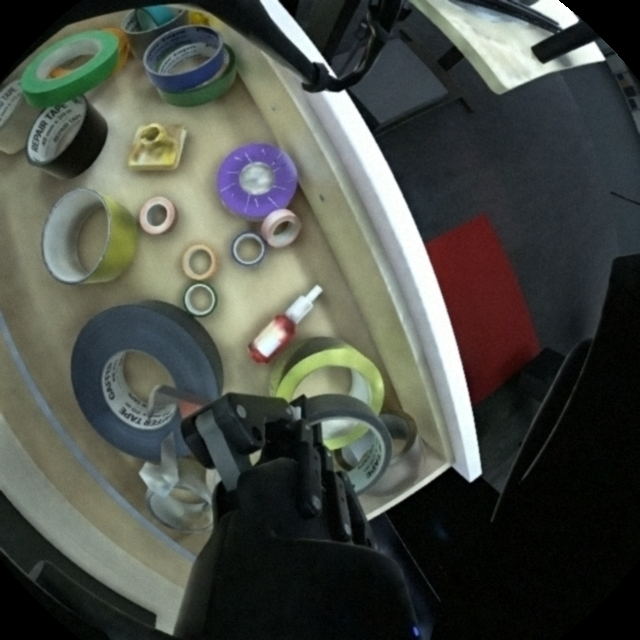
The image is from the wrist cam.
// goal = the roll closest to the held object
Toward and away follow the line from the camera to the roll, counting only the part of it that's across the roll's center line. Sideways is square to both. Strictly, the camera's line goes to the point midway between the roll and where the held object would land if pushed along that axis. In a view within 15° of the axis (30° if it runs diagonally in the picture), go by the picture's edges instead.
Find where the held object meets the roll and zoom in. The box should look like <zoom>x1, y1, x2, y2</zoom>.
<zoom>200, 260, 450, 510</zoom>
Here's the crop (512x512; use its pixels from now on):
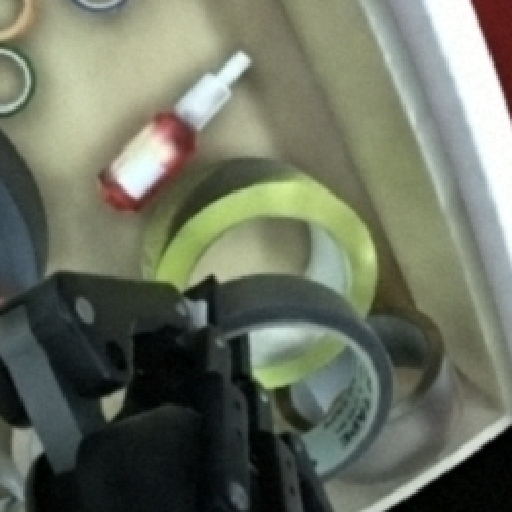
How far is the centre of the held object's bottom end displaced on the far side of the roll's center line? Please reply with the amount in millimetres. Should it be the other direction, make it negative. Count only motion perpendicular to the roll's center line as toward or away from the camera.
6.4
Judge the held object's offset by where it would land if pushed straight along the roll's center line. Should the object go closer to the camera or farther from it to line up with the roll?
Closer
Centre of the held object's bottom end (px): (260, 378)
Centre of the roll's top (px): (270, 295)
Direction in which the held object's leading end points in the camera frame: [-0.15, -0.15, 0.98]
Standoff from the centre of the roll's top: 43.5 mm
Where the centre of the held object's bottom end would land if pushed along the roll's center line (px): (236, 325)
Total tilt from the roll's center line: 5.1 deg
